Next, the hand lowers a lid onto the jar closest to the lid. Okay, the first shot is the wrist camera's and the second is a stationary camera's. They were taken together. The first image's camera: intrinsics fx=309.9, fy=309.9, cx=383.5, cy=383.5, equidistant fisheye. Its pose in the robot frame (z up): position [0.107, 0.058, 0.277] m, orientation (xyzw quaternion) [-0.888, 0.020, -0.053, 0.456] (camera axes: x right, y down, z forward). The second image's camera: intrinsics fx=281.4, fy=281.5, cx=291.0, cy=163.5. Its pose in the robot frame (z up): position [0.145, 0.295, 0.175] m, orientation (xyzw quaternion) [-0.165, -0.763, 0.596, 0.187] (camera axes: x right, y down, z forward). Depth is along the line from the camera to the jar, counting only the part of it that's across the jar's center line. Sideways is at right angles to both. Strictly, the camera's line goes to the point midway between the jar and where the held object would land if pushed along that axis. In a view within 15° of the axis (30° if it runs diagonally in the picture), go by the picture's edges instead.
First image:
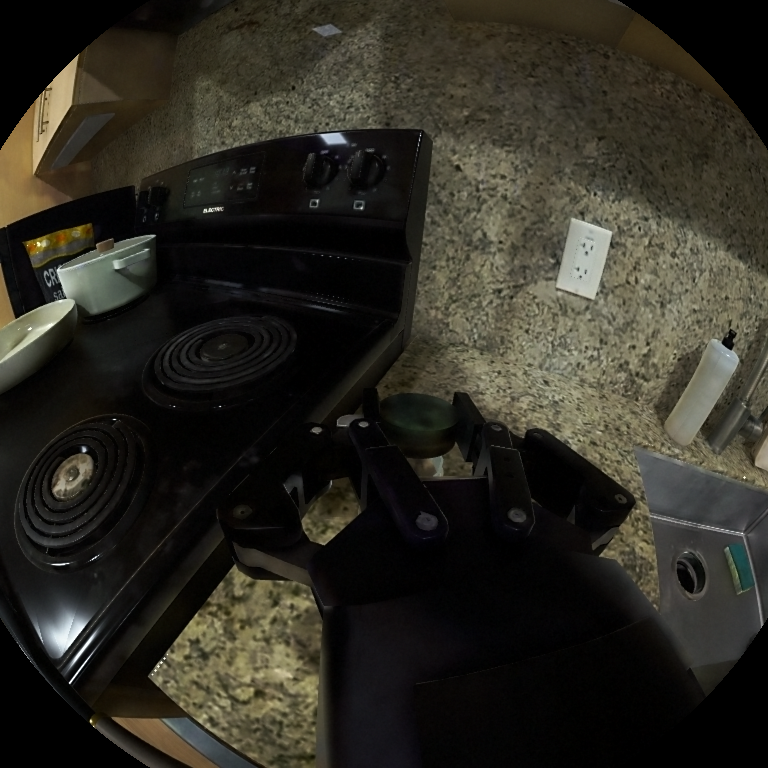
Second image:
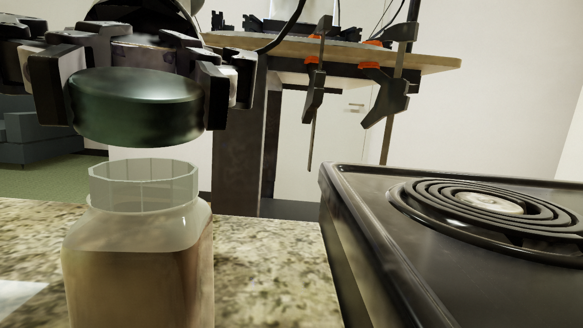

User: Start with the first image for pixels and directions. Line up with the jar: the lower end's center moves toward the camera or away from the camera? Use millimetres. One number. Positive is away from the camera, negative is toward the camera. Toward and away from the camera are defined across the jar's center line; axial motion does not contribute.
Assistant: -0.2

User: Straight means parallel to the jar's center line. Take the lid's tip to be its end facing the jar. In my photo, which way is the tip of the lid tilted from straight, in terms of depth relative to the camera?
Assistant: Toward the camera

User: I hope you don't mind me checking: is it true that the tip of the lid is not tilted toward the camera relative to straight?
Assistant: No

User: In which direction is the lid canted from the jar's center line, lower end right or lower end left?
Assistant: Right

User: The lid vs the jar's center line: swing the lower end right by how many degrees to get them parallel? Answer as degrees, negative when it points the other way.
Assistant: -3

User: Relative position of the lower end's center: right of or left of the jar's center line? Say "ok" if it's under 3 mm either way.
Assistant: ok

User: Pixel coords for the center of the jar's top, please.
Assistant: (410, 457)

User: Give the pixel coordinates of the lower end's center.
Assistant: (414, 435)

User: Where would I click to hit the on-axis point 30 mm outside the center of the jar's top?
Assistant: (417, 419)

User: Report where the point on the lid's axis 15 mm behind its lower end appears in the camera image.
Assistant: (418, 410)

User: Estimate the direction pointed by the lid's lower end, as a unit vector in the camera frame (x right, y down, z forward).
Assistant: [-0.07, 0.94, 0.35]

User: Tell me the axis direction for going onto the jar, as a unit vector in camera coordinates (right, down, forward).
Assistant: [-0.08, 0.81, 0.58]

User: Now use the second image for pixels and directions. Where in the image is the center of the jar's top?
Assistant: (147, 167)

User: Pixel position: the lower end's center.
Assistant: (145, 123)

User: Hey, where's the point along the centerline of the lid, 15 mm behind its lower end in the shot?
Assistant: (143, 84)

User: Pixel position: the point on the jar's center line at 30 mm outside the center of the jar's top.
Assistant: (145, 90)

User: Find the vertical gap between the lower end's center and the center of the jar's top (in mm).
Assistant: 17.8 mm

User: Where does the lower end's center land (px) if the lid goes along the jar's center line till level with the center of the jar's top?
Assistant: (146, 168)

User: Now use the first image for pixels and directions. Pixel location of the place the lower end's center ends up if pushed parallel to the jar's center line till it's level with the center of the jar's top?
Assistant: (410, 457)
